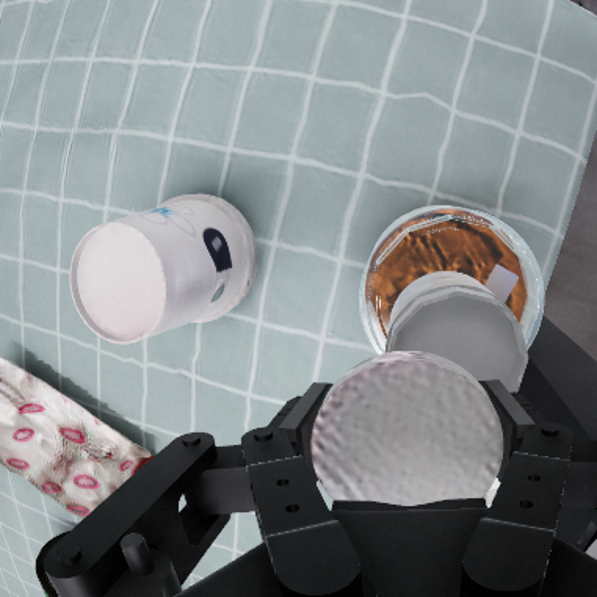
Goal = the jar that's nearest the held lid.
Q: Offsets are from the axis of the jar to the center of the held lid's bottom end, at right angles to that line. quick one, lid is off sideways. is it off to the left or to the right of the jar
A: to the left
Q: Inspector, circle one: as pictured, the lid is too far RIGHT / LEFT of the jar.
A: Left
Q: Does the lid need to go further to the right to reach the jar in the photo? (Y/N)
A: Y
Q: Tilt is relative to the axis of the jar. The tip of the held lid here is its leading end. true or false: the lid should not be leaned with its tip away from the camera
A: true
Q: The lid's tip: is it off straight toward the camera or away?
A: Away, by 4.7°.
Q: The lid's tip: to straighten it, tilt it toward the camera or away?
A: Toward, by 4.7°.
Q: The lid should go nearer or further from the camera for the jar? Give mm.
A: Nearer, 11.5 mm.
